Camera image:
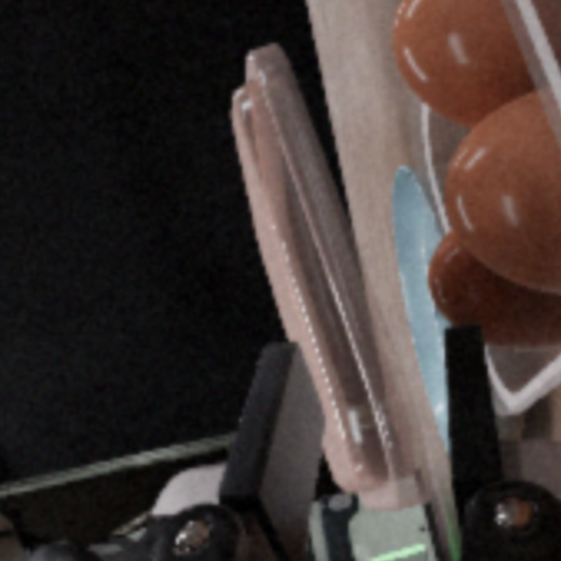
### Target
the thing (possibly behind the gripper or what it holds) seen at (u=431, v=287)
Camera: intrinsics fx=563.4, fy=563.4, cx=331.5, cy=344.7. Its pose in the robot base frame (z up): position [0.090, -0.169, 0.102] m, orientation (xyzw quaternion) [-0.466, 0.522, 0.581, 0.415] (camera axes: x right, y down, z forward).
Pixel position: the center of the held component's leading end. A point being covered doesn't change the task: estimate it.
(335,309)

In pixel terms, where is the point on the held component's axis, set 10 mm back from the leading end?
(299,320)

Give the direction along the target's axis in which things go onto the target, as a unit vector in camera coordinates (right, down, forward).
[0.98, -0.22, -0.02]

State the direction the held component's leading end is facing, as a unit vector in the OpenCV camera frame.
[0.95, -0.29, 0.11]

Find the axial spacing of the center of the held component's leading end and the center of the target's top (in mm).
26.1 mm

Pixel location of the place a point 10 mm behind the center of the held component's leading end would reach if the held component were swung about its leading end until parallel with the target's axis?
(298,317)

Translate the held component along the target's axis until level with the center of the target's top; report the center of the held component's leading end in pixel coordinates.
(433,286)

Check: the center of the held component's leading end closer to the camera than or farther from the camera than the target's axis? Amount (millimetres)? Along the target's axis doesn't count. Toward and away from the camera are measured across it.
Unclear from this view: probably between 16.0 mm closer and 5.0 mm farther. I'd look again from closer, or from another side.

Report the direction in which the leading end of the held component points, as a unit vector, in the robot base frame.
[0.06, 0.14, -0.99]

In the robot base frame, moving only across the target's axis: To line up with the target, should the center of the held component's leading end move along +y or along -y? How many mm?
Can't tell exactly from this view: somewhere between 8.0 mm -y and 12.0 mm +y. A closer look or another angle would help.

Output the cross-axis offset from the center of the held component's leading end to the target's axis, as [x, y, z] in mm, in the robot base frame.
[-0.2, 3.4, 0.0]

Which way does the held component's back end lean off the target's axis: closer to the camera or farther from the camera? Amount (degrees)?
Closer, 8°

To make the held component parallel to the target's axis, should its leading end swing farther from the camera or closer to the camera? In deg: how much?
Closer, 8°
